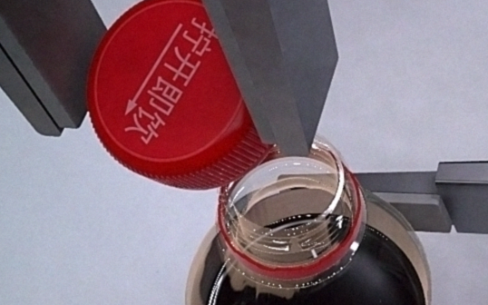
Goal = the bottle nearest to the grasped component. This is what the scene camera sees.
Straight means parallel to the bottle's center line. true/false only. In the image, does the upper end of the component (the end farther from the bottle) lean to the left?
true
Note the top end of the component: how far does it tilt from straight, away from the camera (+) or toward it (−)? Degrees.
-15°
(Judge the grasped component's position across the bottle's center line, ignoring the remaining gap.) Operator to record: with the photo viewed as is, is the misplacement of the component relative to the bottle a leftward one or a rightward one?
Leftward
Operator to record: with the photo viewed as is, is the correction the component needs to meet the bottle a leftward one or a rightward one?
Rightward
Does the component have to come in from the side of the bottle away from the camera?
No
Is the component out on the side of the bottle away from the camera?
No
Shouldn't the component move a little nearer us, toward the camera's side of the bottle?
No
